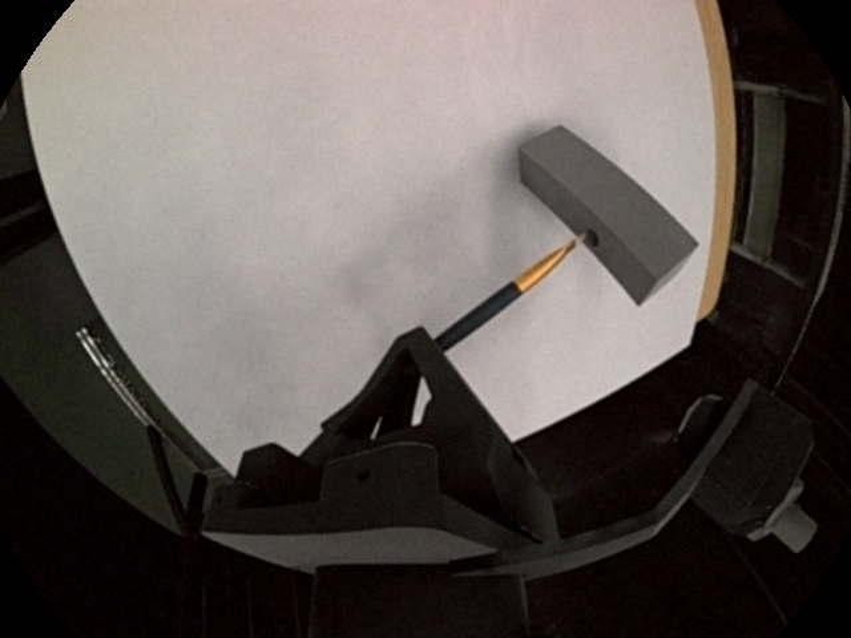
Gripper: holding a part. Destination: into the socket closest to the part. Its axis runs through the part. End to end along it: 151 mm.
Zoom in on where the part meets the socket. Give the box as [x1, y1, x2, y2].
[540, 180, 680, 320]
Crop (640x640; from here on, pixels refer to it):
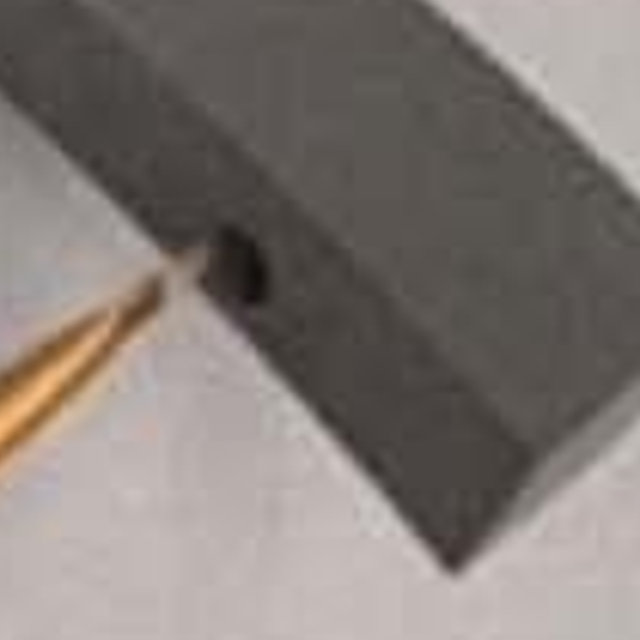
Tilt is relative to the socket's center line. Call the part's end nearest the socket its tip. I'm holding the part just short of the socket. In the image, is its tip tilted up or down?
Up
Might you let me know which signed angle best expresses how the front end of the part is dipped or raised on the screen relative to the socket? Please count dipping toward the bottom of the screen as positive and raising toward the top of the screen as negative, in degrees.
-3.7°
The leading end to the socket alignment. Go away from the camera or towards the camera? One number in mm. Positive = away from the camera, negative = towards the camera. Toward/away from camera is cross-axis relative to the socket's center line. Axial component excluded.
0
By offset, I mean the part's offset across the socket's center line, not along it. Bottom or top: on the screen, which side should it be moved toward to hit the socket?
bottom
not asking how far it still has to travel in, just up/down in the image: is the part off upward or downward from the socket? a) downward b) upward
b
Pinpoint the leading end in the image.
(211, 249)
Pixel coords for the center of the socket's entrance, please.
(241, 267)
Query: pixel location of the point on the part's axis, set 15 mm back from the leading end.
(107, 330)
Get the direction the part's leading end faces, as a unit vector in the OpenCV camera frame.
[0.80, -0.59, -0.06]
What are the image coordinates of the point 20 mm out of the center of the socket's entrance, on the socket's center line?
(94, 365)
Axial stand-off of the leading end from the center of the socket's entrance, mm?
2 mm
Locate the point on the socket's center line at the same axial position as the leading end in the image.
(229, 274)
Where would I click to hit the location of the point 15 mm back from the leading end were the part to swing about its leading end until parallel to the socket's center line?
(101, 322)
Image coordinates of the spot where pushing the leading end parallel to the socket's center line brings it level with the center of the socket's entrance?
(223, 242)
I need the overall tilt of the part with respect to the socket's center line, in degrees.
3.7
